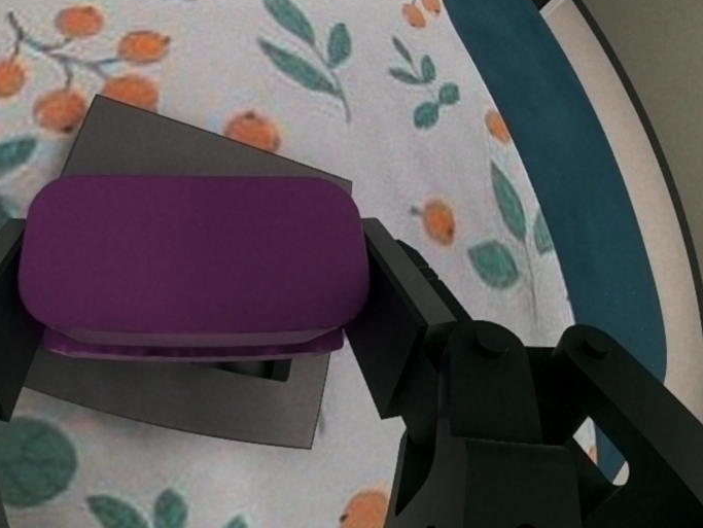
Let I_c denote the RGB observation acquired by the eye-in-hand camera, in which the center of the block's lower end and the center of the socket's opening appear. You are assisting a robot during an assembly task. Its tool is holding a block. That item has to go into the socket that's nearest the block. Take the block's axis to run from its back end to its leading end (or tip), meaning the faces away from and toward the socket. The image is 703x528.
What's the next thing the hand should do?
Tilt the block's back end 12 degrees to the right and 5 degrees toward the bottom of the picture, pivoting on its leading end. Turn it 14 degrees clockwise, as seen from its back end. Shift the block 2.0 mm to the right and 0.9 mm toward the top of the picture. Then guide it straight in.
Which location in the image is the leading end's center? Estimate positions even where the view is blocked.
(193, 299)
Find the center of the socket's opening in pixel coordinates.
(192, 300)
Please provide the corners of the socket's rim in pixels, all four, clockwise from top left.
(97, 208), (307, 272), (287, 382), (58, 324)
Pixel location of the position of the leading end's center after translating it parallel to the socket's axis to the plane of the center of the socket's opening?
(185, 303)
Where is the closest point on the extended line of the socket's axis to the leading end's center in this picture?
(200, 296)
